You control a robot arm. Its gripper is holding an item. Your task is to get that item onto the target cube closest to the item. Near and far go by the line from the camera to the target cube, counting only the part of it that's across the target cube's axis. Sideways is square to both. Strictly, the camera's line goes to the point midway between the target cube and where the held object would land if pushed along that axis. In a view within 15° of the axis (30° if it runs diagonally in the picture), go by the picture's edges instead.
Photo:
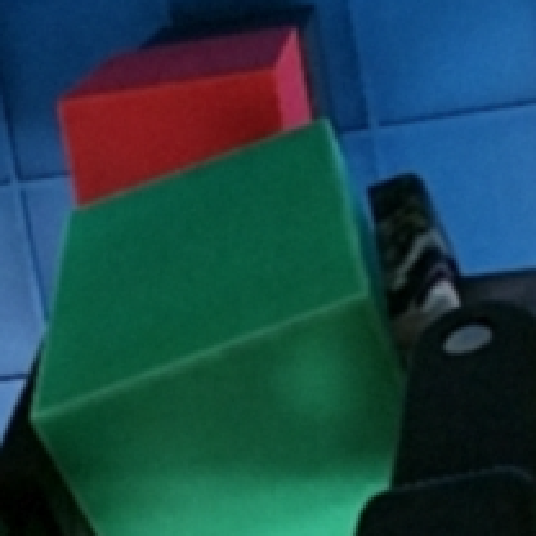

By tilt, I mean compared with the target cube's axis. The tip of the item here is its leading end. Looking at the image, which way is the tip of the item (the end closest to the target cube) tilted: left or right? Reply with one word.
left
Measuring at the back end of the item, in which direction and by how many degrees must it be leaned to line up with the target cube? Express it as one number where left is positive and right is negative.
+15°
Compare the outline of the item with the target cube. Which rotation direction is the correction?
Clockwise
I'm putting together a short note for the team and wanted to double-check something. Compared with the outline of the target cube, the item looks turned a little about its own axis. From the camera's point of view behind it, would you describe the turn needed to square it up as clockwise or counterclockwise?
Clockwise
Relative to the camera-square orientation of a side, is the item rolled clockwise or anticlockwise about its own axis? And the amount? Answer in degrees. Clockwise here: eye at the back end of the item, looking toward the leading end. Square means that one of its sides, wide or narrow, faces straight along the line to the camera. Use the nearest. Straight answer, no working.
17° anticlockwise
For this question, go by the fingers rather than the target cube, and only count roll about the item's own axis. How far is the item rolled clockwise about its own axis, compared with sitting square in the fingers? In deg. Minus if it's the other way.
+2
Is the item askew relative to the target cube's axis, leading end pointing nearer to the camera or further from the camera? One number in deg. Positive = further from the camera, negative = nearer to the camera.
-9
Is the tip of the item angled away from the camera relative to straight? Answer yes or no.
no
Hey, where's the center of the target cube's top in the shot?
(184, 193)
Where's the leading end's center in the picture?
(244, 271)
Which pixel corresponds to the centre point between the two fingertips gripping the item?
(252, 298)
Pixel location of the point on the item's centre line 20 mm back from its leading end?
(253, 381)
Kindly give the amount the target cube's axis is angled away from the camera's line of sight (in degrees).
22
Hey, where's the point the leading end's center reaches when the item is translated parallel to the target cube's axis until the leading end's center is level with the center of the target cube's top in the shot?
(266, 202)
